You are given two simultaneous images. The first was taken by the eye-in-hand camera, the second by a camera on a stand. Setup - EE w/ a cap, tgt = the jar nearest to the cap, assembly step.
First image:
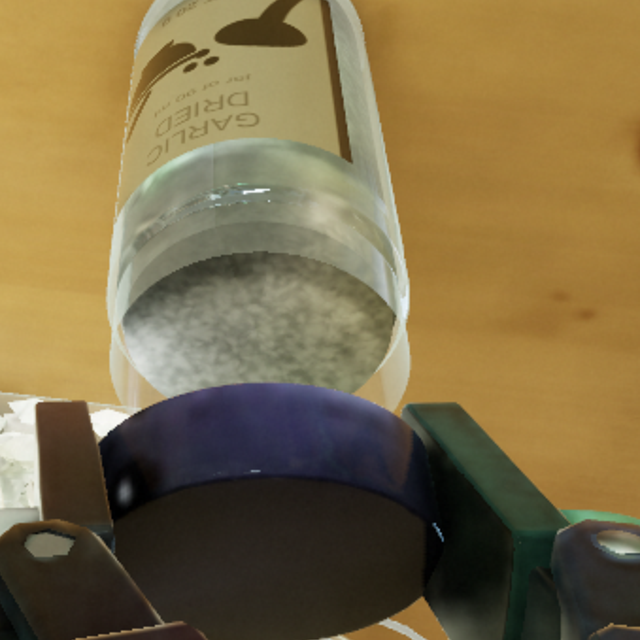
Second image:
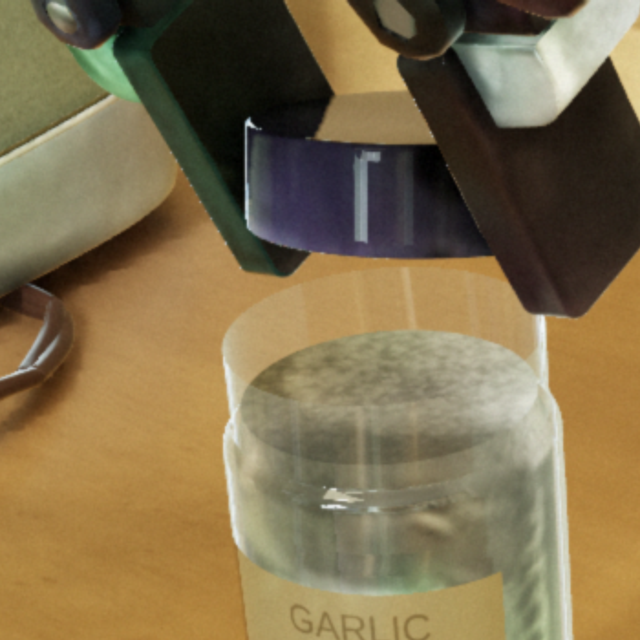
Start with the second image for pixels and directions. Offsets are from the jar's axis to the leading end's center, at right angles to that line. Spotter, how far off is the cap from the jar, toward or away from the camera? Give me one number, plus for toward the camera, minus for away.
-7.6 mm
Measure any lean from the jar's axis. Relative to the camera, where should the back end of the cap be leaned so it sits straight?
Toward the camera
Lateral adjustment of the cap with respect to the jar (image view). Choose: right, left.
Left
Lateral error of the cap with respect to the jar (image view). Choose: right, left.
Right
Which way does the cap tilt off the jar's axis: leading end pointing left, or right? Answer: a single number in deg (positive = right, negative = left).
-4
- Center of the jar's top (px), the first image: x=255, y=329
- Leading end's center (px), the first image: x=253, y=481
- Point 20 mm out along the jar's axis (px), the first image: x=258, y=431
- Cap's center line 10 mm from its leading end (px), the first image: x=259, y=548
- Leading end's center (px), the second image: x=429, y=220
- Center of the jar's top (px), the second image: x=388, y=393
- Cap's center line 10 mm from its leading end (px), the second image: x=429, y=139
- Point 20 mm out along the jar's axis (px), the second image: x=375, y=243
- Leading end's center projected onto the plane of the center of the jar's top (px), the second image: x=439, y=362
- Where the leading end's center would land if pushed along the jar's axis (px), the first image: x=250, y=382
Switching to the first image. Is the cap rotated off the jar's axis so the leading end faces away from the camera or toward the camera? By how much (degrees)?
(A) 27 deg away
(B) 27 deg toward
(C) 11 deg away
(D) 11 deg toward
D
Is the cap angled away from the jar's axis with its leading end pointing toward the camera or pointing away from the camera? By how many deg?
Toward, 11 deg
